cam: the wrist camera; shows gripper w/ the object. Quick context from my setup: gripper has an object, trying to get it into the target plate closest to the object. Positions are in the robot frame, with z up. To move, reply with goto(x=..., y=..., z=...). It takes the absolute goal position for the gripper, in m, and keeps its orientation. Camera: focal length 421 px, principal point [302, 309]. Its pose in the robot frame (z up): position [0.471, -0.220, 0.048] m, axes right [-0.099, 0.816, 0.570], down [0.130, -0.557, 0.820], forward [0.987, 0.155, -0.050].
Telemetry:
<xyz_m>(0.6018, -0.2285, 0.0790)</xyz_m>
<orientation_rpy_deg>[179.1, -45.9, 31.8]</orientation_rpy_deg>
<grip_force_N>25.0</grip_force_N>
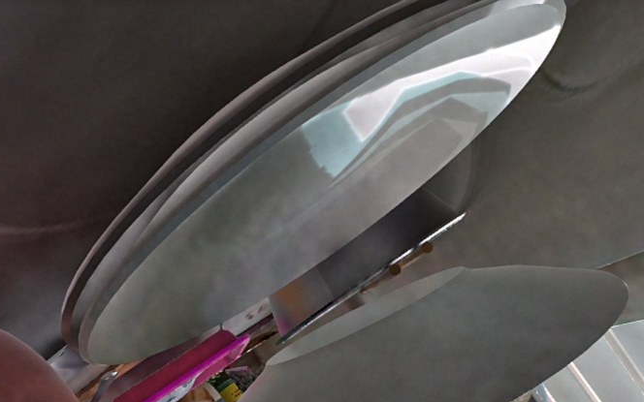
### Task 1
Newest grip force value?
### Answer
25.0 N

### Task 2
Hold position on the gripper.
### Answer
goto(x=0.6018, y=-0.2285, z=0.0790)
